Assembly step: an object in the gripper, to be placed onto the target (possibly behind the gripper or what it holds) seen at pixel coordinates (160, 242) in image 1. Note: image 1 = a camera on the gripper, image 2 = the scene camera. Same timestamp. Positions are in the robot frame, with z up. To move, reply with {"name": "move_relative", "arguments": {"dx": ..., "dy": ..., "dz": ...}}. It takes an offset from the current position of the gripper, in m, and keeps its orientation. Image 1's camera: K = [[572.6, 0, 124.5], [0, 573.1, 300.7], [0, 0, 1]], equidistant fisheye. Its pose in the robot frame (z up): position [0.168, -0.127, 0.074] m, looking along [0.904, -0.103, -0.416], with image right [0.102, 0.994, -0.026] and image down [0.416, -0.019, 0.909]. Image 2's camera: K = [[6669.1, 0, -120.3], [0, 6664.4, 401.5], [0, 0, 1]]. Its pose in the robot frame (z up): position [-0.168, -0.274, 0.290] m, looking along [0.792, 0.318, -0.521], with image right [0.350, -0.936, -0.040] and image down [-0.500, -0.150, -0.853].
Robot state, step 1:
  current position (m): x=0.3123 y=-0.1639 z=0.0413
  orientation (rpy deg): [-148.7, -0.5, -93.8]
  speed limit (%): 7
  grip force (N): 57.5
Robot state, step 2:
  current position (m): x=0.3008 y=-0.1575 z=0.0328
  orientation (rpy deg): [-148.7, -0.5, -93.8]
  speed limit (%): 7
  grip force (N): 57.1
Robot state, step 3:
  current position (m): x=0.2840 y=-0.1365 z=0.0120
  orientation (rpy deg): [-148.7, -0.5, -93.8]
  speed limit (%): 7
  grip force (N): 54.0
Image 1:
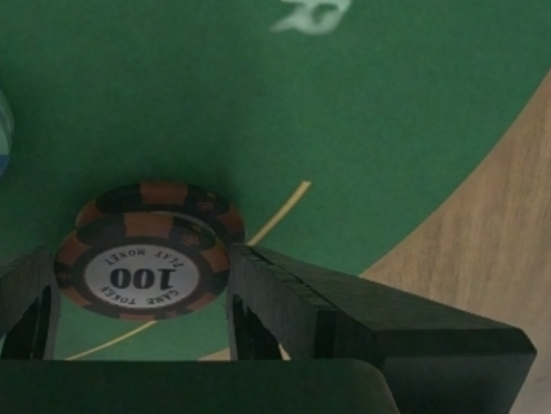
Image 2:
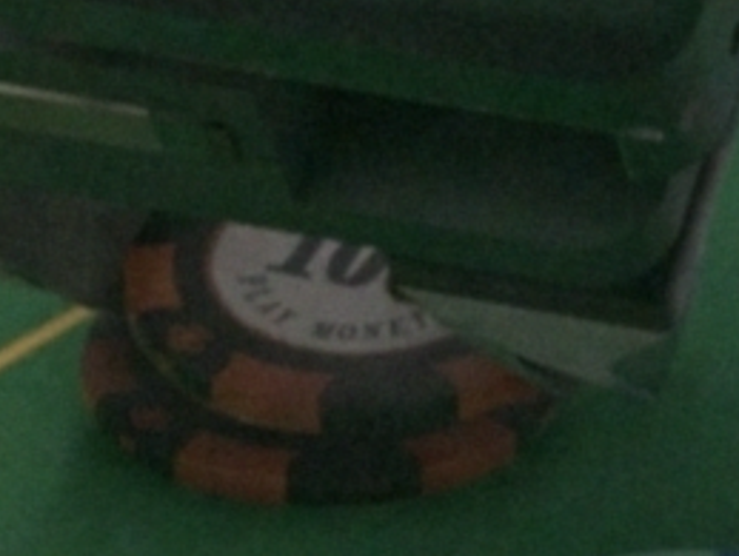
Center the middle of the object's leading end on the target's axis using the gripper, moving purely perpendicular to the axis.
{"name": "move_relative", "arguments": {"dx": 0.0003, "dy": 0.0042, "dz": 0.0000}}
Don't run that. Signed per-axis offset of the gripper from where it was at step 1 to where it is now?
x=-0.0283 y=0.0274 z=-0.0293
